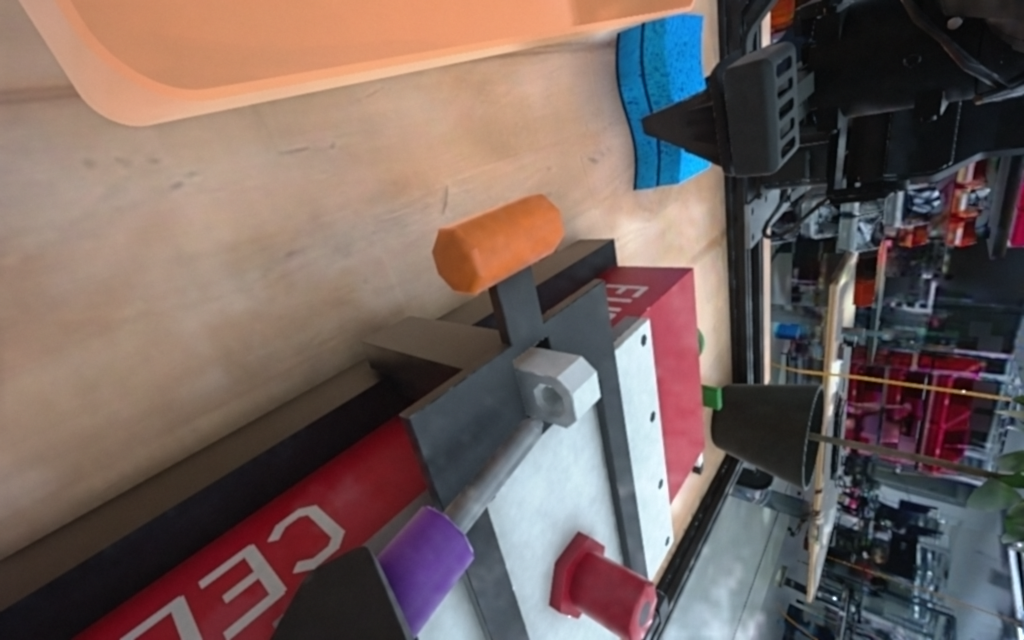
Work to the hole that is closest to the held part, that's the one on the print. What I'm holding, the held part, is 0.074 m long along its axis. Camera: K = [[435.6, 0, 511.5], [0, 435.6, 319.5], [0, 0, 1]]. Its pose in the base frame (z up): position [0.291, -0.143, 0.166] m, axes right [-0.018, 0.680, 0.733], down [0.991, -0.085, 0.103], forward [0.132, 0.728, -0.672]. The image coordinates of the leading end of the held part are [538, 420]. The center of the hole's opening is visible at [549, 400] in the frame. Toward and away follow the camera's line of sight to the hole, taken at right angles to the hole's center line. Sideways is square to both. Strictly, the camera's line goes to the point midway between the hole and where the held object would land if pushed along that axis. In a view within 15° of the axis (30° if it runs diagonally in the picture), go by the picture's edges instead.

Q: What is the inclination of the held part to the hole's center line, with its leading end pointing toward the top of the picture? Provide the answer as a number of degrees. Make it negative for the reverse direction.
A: +7
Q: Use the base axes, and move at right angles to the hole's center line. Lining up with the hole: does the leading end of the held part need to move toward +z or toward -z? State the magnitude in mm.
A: -z, 1.6 mm
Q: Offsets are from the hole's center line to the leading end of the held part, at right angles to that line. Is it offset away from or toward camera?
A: Toward
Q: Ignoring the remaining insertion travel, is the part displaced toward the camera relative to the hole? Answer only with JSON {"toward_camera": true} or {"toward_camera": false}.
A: {"toward_camera": true}
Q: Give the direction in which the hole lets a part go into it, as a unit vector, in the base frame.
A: [-0.34, 0.94, 0.01]
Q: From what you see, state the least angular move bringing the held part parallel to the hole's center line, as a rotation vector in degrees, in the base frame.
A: [4, 1, -5]
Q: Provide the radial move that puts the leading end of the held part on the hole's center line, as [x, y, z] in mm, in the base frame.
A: [-0.7, -0.2, -1.6]
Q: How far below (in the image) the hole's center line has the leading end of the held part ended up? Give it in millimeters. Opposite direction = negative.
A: +1.7
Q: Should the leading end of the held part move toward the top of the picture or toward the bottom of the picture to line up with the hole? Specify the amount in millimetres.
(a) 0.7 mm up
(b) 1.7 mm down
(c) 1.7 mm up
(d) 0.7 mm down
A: c
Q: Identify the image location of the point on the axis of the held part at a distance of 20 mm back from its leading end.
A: [490, 478]
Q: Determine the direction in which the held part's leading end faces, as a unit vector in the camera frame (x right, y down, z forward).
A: [0.58, -0.51, 0.64]
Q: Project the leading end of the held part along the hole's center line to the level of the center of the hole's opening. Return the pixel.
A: [555, 404]
